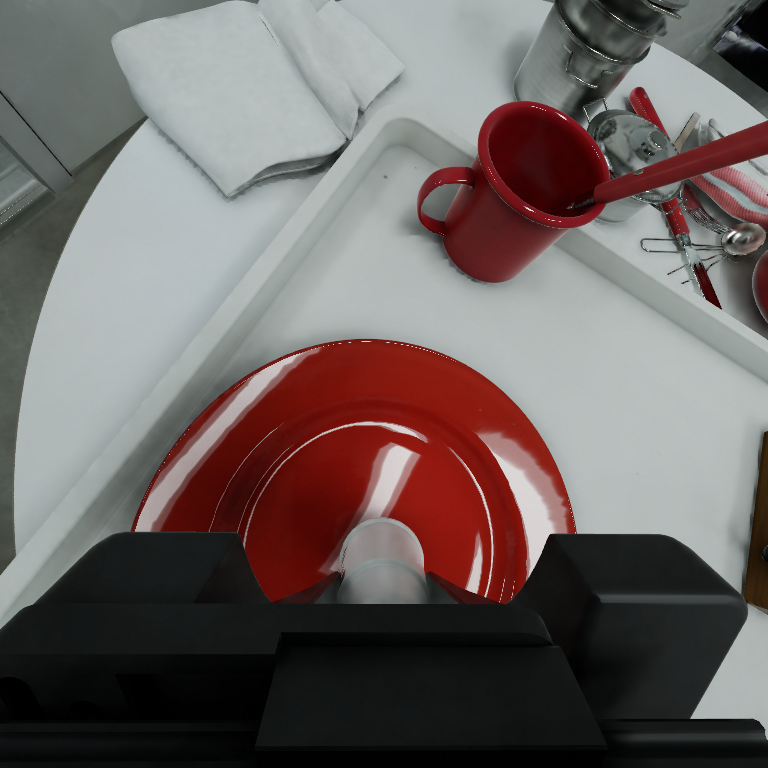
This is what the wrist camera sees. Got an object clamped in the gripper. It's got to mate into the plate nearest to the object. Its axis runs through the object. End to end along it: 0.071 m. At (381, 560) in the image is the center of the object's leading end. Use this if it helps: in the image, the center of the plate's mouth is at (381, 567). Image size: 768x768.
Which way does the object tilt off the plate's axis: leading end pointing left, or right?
right
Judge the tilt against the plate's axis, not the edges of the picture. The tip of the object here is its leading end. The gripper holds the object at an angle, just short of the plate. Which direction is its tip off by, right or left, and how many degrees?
Right, 10 degrees
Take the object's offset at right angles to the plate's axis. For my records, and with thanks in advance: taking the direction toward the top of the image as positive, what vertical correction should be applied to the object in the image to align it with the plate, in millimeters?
-5 mm
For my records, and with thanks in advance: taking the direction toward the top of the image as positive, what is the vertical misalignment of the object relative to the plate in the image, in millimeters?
+5 mm
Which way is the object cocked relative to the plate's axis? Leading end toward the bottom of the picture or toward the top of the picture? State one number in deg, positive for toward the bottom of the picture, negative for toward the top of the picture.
-6
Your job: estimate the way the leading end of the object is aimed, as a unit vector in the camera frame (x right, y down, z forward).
[-0.03, 0.13, 0.99]
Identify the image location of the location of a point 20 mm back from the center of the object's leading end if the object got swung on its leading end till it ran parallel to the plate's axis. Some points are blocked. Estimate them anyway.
(389, 572)
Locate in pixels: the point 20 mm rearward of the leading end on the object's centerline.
(382, 577)
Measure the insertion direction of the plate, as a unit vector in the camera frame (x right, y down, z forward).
[-0.21, 0.22, 0.95]
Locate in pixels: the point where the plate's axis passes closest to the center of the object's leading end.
(384, 571)
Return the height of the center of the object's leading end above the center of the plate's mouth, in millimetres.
8
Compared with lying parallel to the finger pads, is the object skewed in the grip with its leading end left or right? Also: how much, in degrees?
1° left
